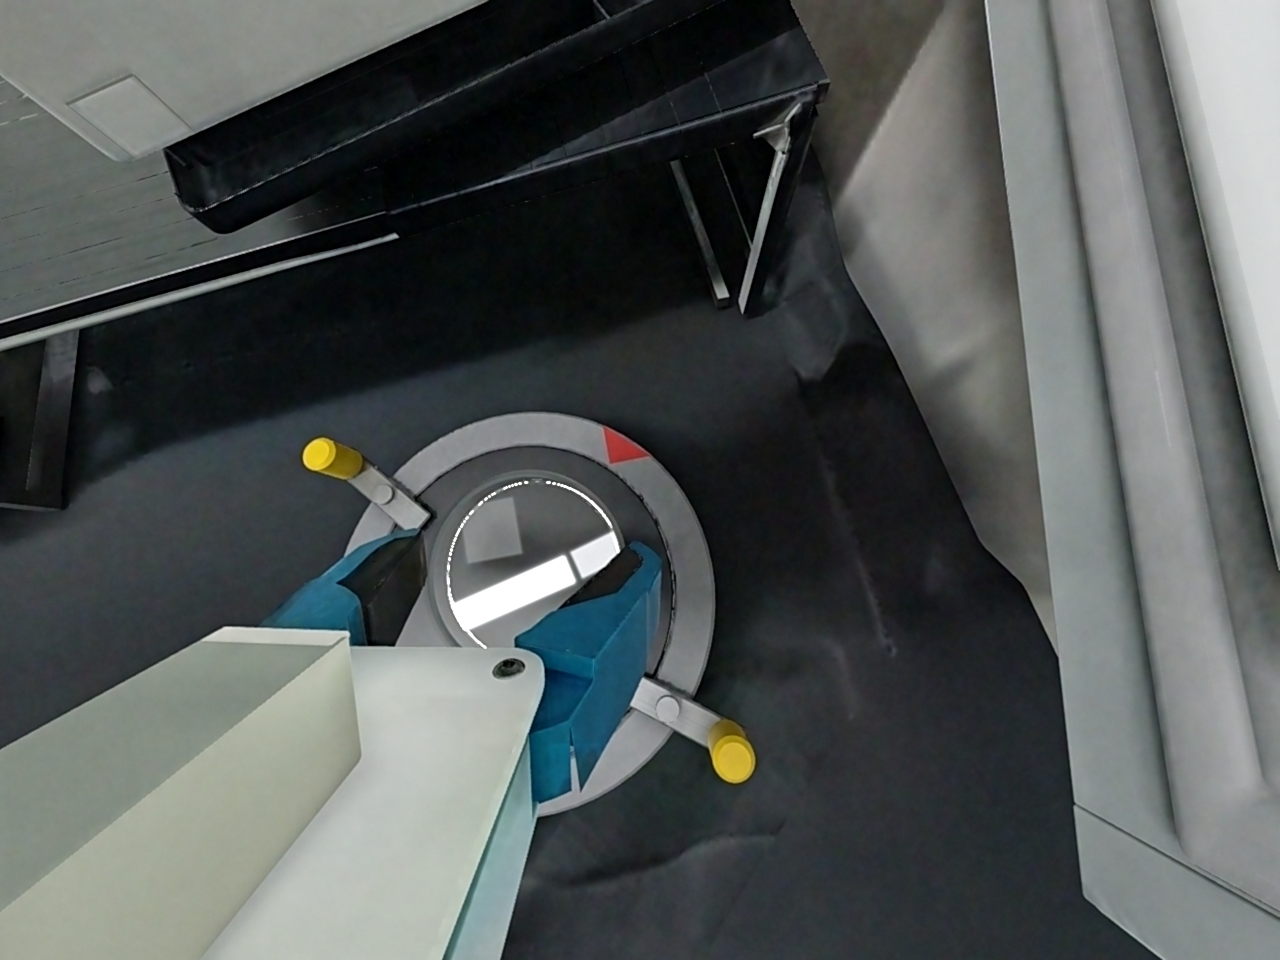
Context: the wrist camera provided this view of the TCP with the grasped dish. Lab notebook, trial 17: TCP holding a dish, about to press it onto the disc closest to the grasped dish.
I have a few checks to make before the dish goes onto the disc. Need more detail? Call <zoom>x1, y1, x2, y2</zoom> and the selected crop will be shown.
<zoom>240, 250, 860, 870</zoom>
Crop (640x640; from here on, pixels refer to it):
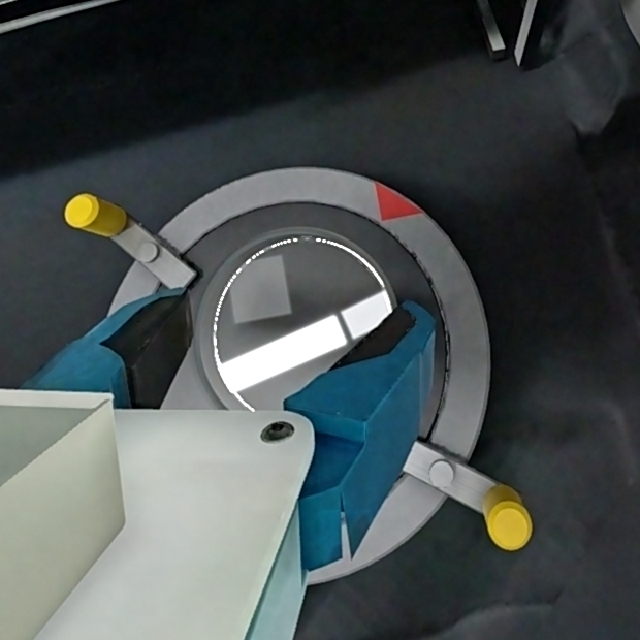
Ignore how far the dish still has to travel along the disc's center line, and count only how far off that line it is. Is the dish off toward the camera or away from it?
toward
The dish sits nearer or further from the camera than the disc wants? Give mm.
Nearer, 16.3 mm.
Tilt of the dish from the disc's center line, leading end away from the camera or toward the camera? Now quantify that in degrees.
2° toward
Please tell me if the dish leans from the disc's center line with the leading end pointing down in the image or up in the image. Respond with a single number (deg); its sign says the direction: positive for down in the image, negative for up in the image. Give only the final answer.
-5
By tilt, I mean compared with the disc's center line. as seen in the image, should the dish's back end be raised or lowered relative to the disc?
it should be raised.
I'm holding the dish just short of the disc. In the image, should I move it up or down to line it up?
down
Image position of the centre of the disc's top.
[288, 353]
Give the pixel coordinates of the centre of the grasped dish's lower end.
[302, 329]
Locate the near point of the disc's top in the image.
[447, 347]
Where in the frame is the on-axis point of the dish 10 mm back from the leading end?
[294, 331]
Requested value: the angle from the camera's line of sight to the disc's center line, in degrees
19
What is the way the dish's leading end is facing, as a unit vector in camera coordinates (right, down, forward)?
[0.08, 0.14, 0.99]
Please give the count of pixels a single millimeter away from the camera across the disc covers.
1.8
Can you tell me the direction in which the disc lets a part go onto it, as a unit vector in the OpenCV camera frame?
[0.05, 0.23, 0.97]
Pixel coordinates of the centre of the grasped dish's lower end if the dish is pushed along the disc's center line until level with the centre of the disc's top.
[318, 330]
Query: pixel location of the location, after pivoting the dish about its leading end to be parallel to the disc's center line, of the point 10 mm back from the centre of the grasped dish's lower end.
[295, 329]
